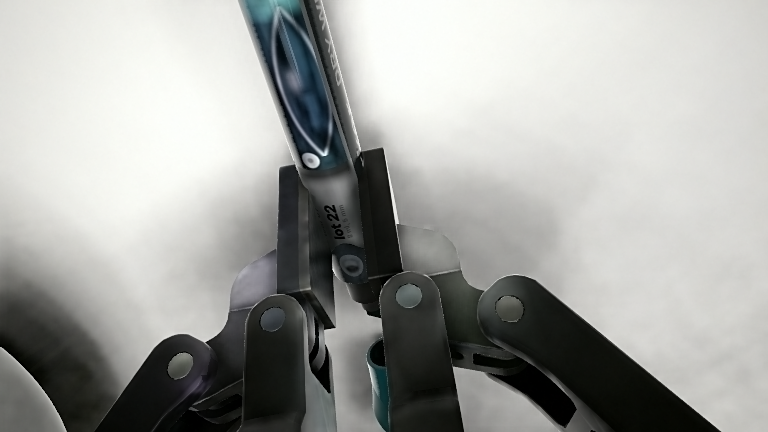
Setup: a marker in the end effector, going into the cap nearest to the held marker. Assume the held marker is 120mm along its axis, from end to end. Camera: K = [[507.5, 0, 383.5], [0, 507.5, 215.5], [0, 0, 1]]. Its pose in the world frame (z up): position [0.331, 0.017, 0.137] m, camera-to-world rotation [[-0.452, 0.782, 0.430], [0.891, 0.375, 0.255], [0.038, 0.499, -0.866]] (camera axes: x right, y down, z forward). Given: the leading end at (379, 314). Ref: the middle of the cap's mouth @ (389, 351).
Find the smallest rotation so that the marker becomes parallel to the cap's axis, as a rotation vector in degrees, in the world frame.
[7, -9, 3]
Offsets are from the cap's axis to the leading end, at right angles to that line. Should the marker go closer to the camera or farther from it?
Farther
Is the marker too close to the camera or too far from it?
Too close
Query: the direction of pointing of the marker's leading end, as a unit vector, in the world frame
[0.78, 0.60, -0.18]
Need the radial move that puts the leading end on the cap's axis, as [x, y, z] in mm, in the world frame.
[0.7, -0.7, -2.2]
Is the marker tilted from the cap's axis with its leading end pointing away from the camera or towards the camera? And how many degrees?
11.9 deg away
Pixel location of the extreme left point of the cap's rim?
(370, 357)
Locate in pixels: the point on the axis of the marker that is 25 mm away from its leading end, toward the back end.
(362, 260)
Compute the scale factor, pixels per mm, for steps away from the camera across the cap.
2.0
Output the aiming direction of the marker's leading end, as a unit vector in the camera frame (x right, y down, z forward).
[0.18, 0.75, 0.64]
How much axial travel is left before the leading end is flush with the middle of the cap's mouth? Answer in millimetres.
18 mm
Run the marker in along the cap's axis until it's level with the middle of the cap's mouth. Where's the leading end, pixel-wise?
(392, 355)
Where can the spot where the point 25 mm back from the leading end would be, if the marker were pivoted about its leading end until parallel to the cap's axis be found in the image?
(358, 250)
